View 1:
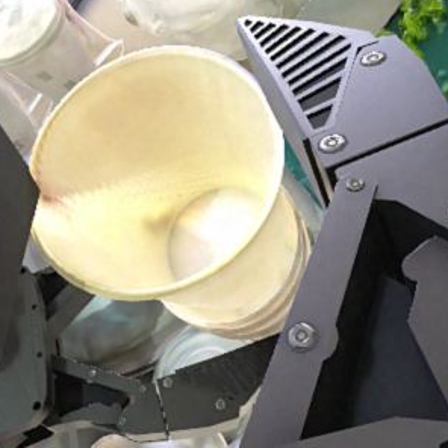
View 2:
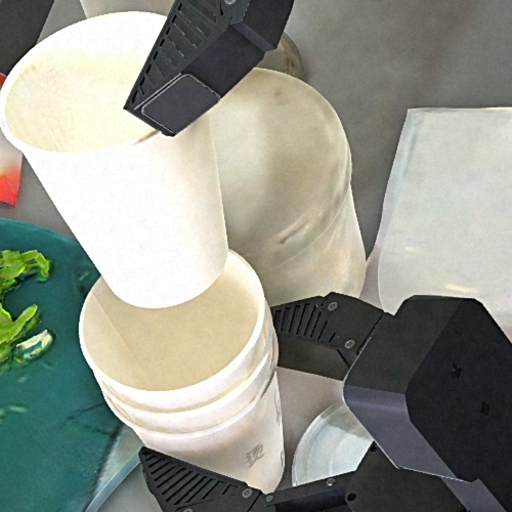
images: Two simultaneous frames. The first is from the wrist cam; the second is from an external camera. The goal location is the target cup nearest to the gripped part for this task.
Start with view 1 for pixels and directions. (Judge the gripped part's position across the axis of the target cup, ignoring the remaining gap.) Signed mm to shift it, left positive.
9.4 mm
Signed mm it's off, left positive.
-9.4 mm
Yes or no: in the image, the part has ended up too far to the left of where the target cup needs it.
No
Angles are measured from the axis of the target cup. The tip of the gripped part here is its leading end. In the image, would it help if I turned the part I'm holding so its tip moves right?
Yes
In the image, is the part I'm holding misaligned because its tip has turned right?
No
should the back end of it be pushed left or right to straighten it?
left
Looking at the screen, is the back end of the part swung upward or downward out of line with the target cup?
downward
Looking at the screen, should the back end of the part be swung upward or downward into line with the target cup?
upward
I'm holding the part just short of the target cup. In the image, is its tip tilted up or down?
Up
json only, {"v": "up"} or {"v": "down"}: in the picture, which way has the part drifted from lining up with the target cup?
{"v": "down"}
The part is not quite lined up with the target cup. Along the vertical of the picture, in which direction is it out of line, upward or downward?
Downward
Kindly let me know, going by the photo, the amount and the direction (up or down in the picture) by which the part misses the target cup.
Down, 10.7 mm
